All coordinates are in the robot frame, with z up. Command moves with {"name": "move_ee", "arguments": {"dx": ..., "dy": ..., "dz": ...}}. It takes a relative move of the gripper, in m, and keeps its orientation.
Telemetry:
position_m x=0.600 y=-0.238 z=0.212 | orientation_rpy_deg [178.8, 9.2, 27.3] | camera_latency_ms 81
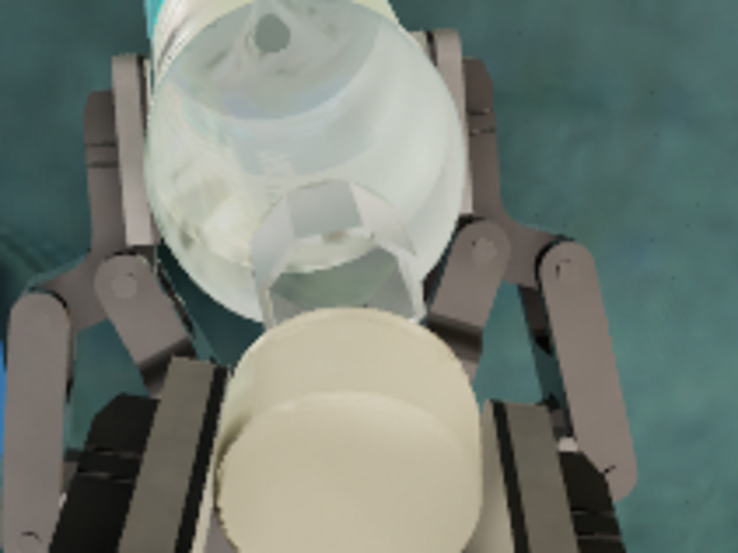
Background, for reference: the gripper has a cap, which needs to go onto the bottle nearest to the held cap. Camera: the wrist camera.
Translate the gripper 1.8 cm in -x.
{"name": "move_ee", "arguments": {"dx": -0.018, "dy": 0.000, "dz": 0.000}}
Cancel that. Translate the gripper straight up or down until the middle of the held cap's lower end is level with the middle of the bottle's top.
{"name": "move_ee", "arguments": {"dx": 0.000, "dy": 0.000, "dz": -0.032}}
